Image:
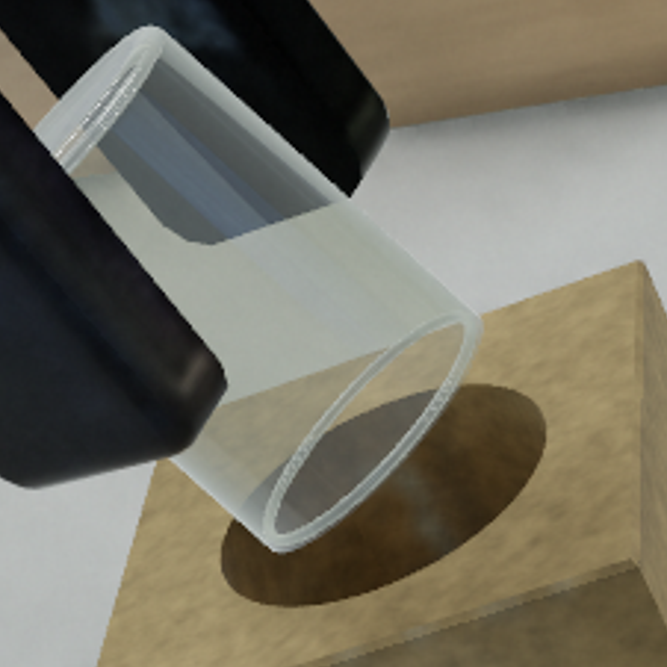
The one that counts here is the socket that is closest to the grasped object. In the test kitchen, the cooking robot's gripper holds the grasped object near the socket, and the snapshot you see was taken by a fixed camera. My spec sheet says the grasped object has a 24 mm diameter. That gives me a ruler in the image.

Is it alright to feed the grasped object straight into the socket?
No. Swing the grasped object's top 20° right and 10° toward the camera, pivoting on its leading end. Move the grasped object 2 mm left. Then slide it straight in.
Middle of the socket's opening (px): x=381, y=491
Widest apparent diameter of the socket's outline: 358 px
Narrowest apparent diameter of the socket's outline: 166 px
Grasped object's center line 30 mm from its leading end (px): x=69, y=158
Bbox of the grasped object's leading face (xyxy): [267, 313, 482, 552]
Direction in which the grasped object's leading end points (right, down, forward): [0.69, 0.60, 0.42]
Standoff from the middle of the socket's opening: 5 mm
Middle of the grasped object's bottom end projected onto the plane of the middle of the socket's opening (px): x=400, y=483
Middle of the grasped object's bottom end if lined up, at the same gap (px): x=353, y=439
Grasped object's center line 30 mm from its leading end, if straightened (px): x=191, y=86
